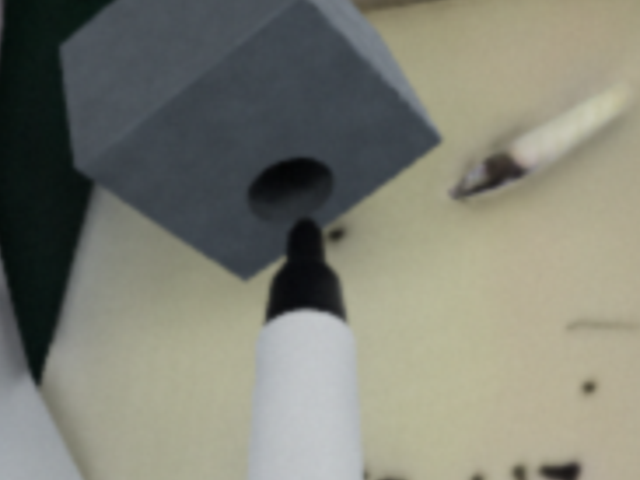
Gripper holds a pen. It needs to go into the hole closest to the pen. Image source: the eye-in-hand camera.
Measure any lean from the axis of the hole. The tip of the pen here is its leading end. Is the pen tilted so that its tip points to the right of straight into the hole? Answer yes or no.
yes
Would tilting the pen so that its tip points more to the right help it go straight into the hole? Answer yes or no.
no
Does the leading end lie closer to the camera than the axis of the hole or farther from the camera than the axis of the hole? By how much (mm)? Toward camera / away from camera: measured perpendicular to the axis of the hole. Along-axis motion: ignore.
Closer, 1.9 mm
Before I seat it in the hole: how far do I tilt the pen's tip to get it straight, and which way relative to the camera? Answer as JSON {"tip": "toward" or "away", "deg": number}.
{"tip": "toward", "deg": 11}
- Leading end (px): (305, 221)
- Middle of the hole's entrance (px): (290, 191)
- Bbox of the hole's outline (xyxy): [247, 157, 333, 222]
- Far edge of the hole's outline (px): (301, 218)
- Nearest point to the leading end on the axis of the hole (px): (305, 228)
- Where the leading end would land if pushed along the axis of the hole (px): (291, 184)
